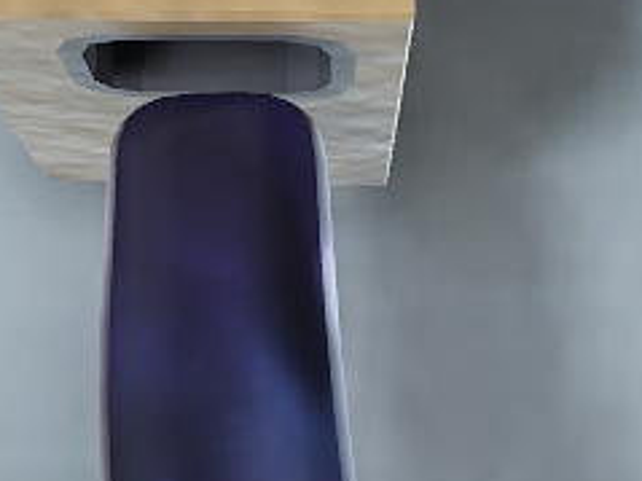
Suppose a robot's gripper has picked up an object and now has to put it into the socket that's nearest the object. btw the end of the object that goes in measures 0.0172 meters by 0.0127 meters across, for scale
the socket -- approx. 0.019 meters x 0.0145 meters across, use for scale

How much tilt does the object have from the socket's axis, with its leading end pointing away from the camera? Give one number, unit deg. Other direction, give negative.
+7.3

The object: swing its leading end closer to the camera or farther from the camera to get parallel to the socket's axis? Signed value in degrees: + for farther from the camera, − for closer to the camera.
-7.3

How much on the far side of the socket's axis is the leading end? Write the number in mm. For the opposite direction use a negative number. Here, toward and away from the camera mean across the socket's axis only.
+3.3

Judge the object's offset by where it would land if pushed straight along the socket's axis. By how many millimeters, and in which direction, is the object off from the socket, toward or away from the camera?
3.3 mm away from the camera

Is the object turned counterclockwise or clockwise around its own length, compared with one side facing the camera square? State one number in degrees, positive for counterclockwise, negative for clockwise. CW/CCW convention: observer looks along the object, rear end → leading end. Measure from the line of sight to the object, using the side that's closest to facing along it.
+1.7

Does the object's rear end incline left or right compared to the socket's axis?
Right

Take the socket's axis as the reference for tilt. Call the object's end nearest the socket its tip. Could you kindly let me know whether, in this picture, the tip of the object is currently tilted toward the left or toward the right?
The tip is tilted toward the left.

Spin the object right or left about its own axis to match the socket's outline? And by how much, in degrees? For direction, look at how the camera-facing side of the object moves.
Left, 1.1°
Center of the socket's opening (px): (208, 68)
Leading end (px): (214, 107)
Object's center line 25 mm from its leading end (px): (228, 439)
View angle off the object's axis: 68.1°
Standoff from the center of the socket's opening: 2.3 mm
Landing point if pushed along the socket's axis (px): (215, 79)
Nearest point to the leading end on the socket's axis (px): (207, 96)
